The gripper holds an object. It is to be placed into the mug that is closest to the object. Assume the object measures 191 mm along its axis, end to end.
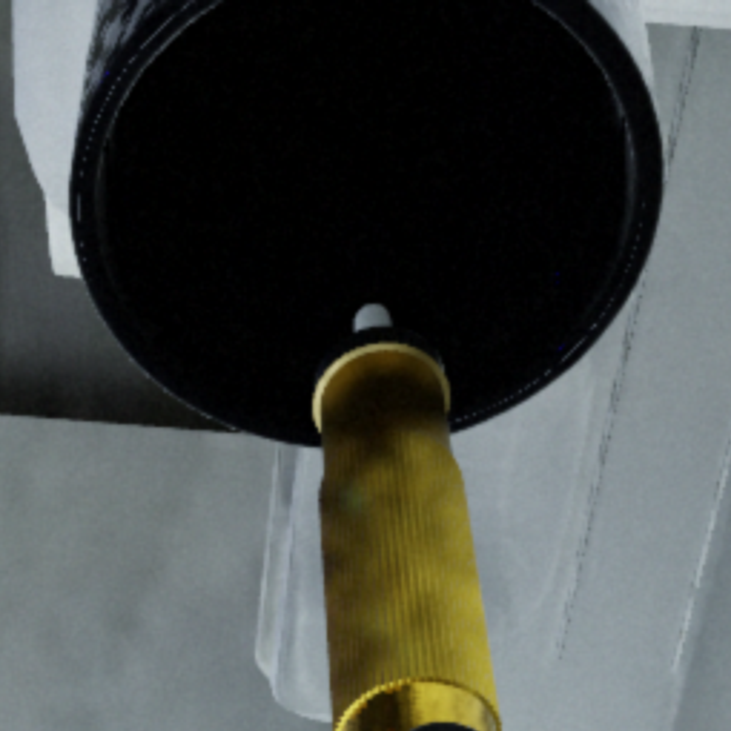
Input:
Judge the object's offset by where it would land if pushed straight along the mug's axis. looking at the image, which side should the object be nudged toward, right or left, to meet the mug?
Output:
left

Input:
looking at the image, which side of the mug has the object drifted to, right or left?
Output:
right

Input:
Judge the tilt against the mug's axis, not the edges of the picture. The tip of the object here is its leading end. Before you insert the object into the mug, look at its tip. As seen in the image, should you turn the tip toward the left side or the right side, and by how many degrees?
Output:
The right side, 3 degrees

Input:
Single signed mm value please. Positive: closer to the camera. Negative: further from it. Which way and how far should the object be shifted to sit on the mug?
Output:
14.9

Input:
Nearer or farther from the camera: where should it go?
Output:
nearer

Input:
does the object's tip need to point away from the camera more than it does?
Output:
no
